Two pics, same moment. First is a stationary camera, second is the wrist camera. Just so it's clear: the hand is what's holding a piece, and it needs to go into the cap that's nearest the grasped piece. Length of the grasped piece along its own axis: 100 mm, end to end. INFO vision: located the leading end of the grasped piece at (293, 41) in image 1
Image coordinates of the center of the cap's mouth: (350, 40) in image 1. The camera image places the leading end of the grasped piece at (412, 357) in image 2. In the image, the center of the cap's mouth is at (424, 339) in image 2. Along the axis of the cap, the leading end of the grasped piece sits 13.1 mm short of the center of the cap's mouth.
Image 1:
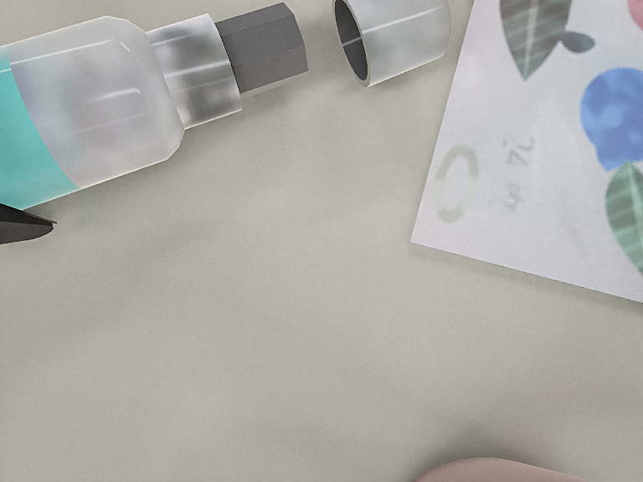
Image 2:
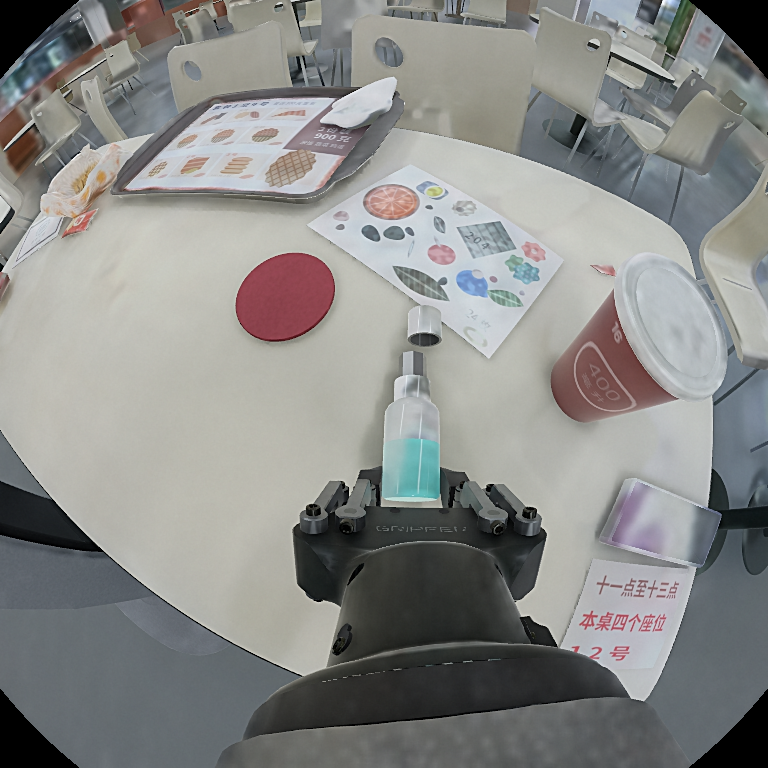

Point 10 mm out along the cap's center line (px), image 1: (315, 54)
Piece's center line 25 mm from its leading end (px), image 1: (205, 69)
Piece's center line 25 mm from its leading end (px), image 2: (412, 389)
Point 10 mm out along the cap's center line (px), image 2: (424, 352)
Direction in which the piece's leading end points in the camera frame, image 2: [0.04, -0.91, 0.41]
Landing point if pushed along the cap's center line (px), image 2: (412, 341)
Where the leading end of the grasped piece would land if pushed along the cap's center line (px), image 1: (338, 24)

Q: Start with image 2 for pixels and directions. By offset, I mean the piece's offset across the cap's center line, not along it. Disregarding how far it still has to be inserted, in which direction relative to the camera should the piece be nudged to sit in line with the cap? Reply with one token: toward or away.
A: toward

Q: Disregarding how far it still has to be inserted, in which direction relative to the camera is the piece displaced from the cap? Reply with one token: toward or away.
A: away

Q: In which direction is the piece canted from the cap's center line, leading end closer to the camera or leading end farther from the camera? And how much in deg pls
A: 7° farther

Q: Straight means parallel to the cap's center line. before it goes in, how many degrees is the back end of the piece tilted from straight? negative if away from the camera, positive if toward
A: +7°
